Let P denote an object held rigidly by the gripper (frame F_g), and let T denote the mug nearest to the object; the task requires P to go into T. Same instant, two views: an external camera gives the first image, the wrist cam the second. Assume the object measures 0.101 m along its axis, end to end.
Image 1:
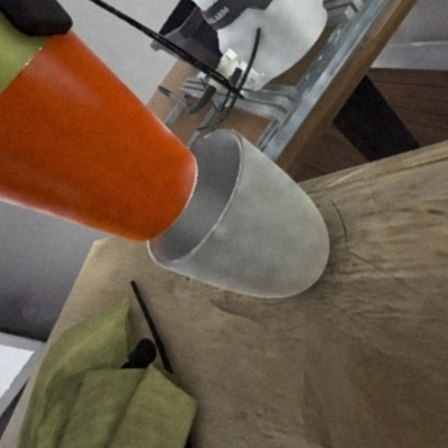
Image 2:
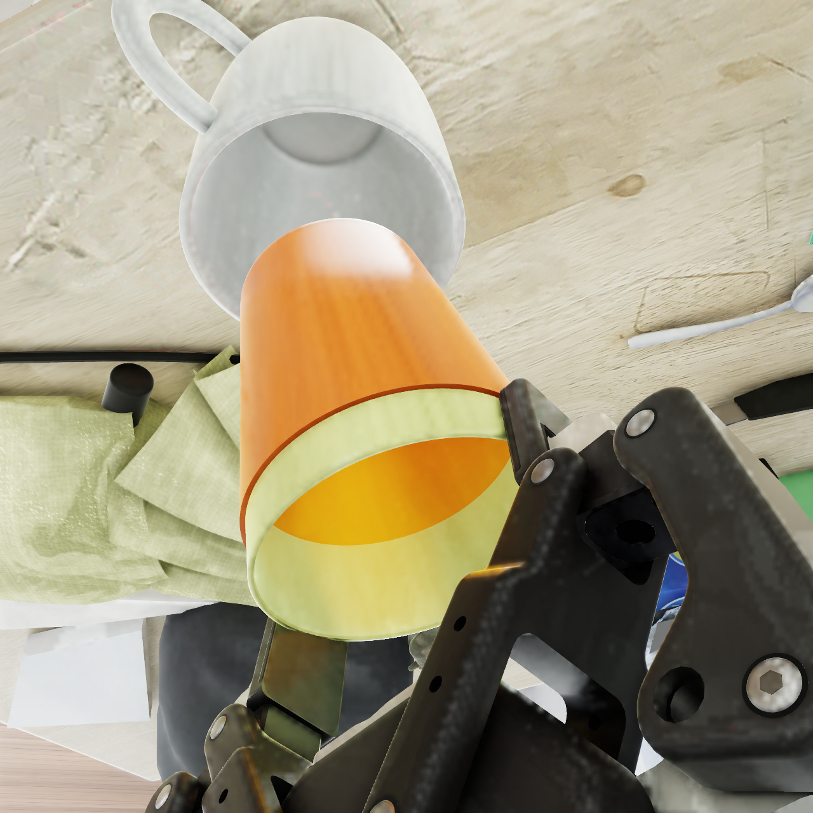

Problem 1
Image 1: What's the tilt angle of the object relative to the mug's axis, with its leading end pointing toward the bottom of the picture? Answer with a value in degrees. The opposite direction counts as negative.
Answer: 3
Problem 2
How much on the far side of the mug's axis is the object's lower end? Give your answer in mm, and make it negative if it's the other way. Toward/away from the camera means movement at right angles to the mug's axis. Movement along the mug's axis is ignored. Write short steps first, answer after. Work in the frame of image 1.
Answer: Image 1: leading end at (161, 193), mug at (189, 190)
Image 2: leading end at (333, 297), mug at (325, 241)
Let g be the gap along the axis, d the offset away from image 1's camera, and s the offset downward in image 1
s ≈ 9.9 mm
In image 1 it looks 13.8 mm out along the axis: 0.9 g + 0.44 d - 0.01 s = 13.8
In image 2 it looks 1.9 mm across the axis (right is positive): -1.0 d - 0.02 s = 1.9
Solving: g = 16.5 mm, d = -2.1 mm
Final answer: -2.1
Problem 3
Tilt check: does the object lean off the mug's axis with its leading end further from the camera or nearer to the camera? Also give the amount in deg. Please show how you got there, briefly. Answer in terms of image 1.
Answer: If it were straight, the object would be seen about 69° from end-on
It's seen about 59° from end-on
Its tail end leans 69 - 59 = 10° nearer to the camera, so its leading end points further from the camera
Final answer: further, 10°
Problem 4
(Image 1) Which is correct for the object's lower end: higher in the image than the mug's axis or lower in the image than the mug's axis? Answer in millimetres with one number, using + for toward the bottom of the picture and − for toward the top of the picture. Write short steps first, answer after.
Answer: Leading end at (161, 193), mug at (189, 190)
Gap along the axis ≈ 16.6 mm
Pushed straight in, it lands at (183, 205)
Its miss has a component of 16.2 px toward the bottom of the picture
Scale that way ≈ 1.64 px/mm
Offset = 16.2 / 1.64 = 9.9 mm
Final answer: 9.9
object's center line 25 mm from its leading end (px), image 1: (127, 171)
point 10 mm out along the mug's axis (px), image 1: (177, 182)
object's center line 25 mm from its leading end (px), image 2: (349, 345)
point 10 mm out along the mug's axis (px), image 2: (326, 259)
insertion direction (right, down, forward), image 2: [-0.09, -0.73, 0.68]
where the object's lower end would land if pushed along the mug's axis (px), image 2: (332, 266)
